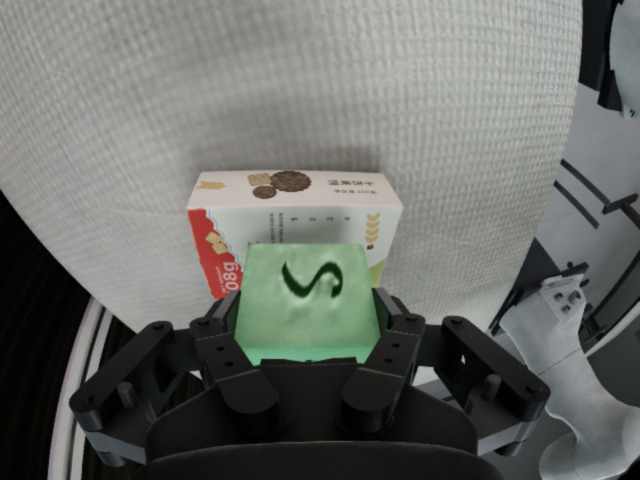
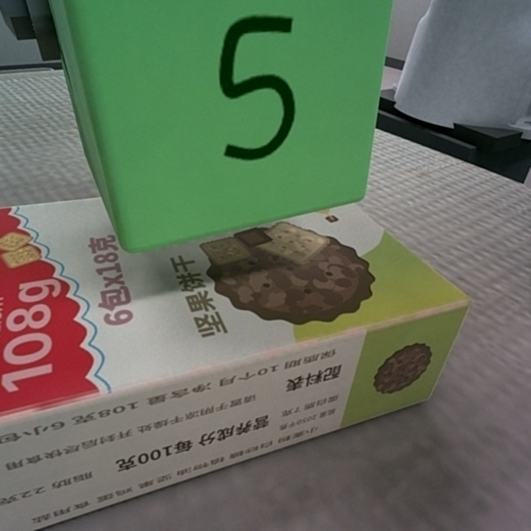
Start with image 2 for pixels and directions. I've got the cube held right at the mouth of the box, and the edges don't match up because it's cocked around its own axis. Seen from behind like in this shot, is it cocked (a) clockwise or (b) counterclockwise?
b
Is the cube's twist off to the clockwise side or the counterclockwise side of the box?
counterclockwise
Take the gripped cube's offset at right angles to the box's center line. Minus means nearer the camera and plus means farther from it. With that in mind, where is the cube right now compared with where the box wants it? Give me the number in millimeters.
+7 mm
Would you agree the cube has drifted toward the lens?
No
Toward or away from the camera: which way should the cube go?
Toward the camera
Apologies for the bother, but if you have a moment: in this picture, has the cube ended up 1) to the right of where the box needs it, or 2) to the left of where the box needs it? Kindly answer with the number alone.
1
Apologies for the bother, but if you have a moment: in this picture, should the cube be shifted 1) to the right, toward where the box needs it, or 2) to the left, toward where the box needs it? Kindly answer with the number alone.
2
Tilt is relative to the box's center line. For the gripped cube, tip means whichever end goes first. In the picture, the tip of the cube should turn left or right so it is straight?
left
